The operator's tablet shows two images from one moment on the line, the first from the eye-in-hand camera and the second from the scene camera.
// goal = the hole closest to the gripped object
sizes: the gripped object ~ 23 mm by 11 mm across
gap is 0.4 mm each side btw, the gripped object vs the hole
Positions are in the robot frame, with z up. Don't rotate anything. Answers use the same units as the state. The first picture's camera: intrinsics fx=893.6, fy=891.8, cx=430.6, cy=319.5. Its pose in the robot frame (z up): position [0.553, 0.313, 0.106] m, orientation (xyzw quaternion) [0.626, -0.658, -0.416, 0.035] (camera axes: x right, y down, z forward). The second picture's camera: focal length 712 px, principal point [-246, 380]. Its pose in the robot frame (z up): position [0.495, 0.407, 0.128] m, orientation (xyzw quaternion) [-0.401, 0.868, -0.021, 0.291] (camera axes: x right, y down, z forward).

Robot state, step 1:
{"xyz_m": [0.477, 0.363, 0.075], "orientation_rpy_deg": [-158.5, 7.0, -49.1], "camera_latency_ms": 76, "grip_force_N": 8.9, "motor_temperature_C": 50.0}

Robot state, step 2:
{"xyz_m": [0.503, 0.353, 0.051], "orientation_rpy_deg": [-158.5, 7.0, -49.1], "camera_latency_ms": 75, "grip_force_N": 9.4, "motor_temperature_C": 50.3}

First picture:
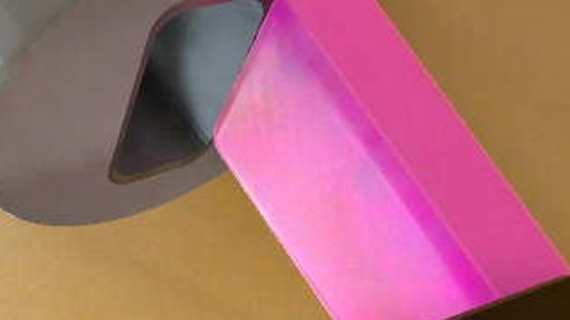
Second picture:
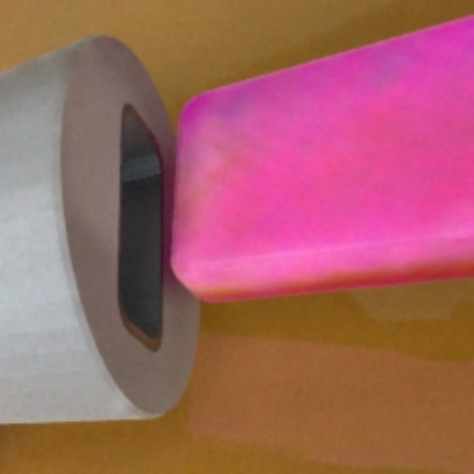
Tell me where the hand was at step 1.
[0.477, 0.363, 0.075]
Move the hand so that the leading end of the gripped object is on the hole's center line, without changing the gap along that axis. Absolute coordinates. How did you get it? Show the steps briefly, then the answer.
Now at [0.503, 0.353, 0.051]
Move by [-0.003, 0.006, 0.007]
x: 0.503 - 0.003 = 0.500
y: 0.353 + 0.006 = 0.359
z: 0.051 + 0.007 = 0.058
=> [0.500, 0.359, 0.058]
